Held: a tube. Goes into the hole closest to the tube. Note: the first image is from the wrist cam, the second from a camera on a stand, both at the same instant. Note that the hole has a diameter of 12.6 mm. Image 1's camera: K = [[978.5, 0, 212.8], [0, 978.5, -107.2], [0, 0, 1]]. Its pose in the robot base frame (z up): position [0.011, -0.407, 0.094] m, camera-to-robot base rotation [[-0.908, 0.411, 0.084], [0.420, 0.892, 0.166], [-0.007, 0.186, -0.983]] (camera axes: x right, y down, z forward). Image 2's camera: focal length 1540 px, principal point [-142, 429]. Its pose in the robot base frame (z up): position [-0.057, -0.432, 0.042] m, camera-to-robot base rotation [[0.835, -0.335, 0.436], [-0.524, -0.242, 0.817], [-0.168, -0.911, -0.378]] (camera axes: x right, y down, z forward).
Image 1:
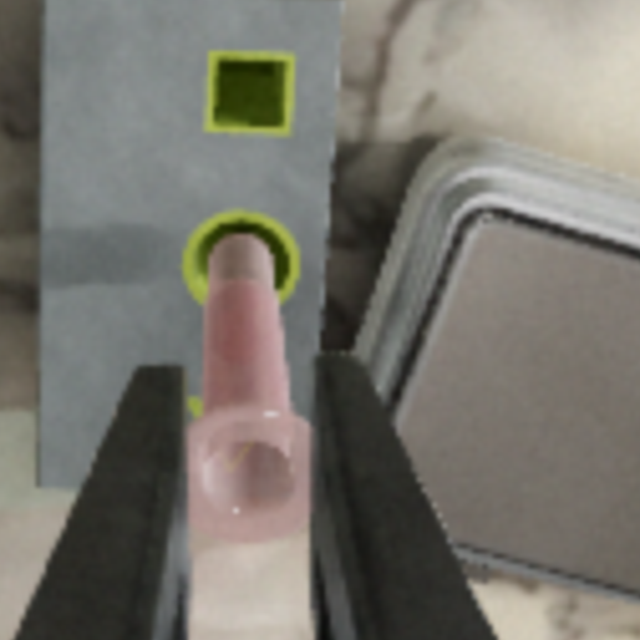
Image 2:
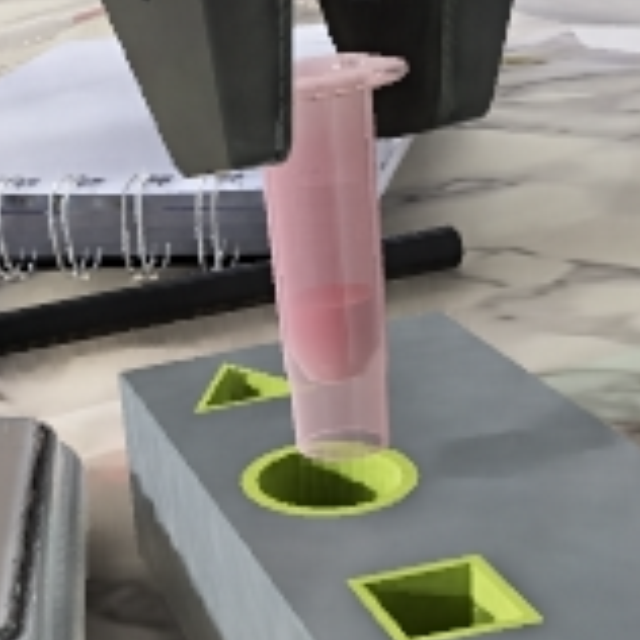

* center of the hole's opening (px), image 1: [241, 265]
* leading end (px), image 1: [240, 261]
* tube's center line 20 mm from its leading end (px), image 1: [244, 379]
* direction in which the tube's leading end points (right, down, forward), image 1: [0.00, -0.25, 0.97]
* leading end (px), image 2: [343, 443]
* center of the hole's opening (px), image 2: [328, 477]
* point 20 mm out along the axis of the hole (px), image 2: [315, 267]
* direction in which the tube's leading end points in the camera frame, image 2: [0.18, 0.93, 0.31]
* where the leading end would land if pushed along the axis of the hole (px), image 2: [346, 490]
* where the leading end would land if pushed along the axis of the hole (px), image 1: [239, 241]

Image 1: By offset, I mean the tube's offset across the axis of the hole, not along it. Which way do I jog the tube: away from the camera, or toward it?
away

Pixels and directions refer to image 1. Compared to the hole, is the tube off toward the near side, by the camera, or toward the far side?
Toward the near side, 3 mm.

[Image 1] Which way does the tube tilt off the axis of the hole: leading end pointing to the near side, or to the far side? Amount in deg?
4 deg to the near side

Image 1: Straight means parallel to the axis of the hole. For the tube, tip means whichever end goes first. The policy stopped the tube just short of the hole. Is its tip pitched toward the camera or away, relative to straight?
Its tip is pitched toward the camera.

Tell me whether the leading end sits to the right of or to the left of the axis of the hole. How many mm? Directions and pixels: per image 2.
1 mm right
